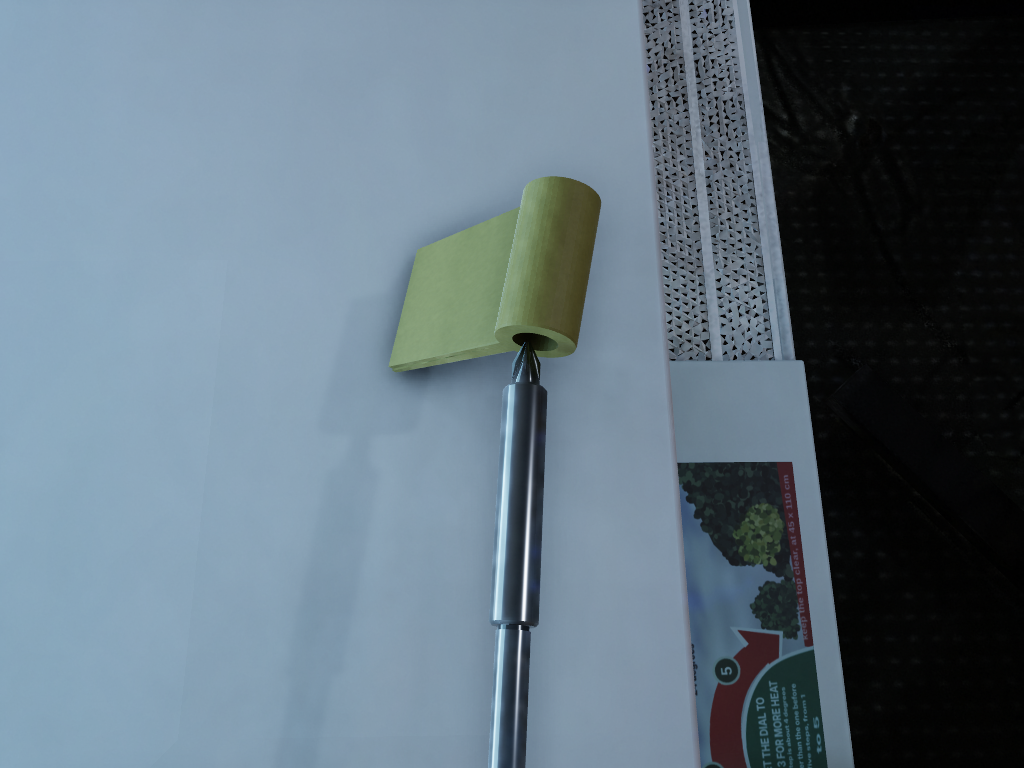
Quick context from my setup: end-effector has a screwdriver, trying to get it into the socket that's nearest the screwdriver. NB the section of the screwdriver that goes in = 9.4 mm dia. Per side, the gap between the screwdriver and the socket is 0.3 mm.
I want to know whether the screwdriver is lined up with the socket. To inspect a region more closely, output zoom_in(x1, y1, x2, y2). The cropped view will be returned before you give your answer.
zoom_in(430, 290, 600, 460)
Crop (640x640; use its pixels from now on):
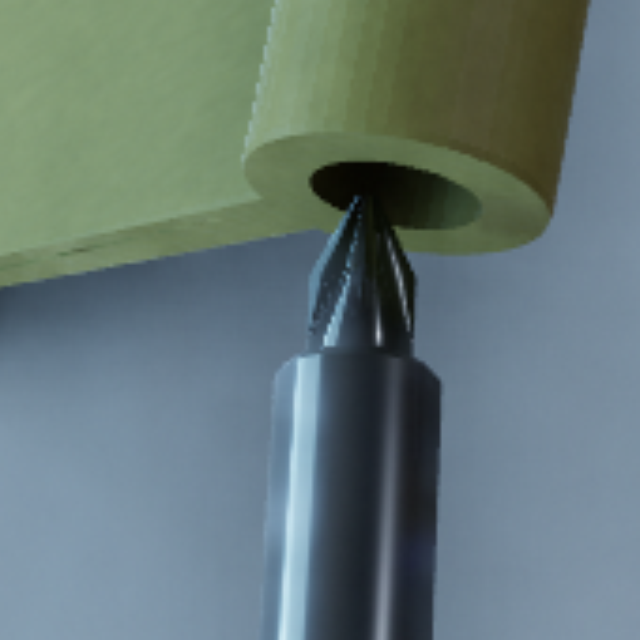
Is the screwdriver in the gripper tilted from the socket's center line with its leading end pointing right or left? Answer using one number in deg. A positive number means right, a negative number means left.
-7.3
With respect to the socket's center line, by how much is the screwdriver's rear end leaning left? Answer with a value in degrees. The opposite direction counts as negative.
-7.3
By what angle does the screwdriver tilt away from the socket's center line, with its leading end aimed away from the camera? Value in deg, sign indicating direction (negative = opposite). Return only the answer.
4.8
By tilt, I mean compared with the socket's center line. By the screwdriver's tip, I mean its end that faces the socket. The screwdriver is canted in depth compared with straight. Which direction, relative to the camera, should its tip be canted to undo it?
Toward the camera
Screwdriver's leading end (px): (367, 196)
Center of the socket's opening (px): (395, 196)
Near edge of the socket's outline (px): (402, 164)
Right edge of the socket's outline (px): (482, 212)
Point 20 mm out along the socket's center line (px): (333, 529)
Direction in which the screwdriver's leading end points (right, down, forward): [0.05, -0.92, 0.38]
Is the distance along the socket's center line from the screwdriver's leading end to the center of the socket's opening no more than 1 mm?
Yes
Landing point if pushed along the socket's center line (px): (368, 193)
